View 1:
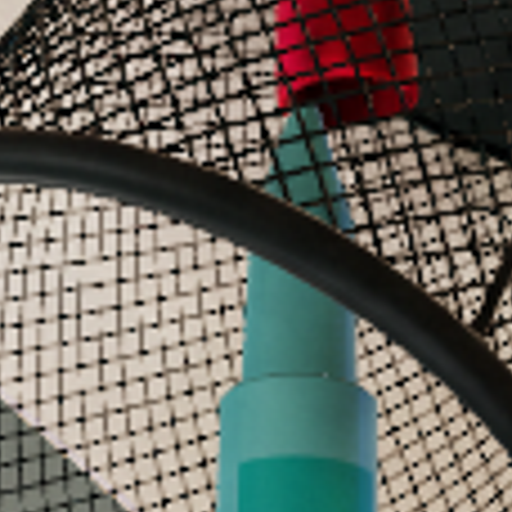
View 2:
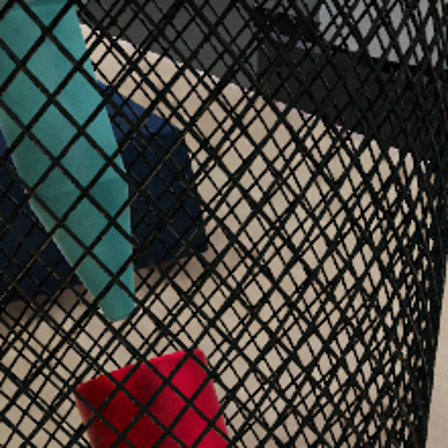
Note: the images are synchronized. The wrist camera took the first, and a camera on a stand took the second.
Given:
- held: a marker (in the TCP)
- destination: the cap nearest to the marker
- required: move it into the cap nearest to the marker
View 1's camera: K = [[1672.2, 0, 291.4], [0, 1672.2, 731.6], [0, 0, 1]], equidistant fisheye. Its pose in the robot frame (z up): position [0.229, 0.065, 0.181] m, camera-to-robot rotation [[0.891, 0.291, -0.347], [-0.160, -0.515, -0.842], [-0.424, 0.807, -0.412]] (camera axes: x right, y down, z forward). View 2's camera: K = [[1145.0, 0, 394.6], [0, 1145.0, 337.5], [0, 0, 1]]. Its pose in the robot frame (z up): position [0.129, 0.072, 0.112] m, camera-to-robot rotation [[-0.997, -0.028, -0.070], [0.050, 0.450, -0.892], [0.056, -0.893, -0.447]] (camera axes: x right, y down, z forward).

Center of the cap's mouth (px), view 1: [347, 101]
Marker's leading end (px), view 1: [304, 108]
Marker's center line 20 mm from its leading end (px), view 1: [301, 268]
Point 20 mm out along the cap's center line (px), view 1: [357, 263]
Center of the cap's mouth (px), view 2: [137, 368]
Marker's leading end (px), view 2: [123, 319]
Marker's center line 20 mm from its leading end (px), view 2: [64, 148]
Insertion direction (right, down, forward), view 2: [0.32, 0.95, -0.05]
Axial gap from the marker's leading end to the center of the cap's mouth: 4.8 mm
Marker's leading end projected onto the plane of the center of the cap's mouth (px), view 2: [136, 359]
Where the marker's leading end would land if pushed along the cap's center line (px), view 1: [302, 69]
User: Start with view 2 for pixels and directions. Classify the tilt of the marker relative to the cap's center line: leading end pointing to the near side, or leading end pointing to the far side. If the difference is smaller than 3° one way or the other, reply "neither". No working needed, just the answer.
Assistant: Far side
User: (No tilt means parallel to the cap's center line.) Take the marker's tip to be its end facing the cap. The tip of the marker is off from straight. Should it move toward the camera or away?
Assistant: toward
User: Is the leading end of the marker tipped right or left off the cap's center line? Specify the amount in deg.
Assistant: 1° right
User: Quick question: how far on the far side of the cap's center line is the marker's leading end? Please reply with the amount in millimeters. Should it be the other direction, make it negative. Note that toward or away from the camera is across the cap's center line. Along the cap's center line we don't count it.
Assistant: -10.9
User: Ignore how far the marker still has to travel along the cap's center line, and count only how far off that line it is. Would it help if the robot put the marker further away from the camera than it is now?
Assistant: Yes
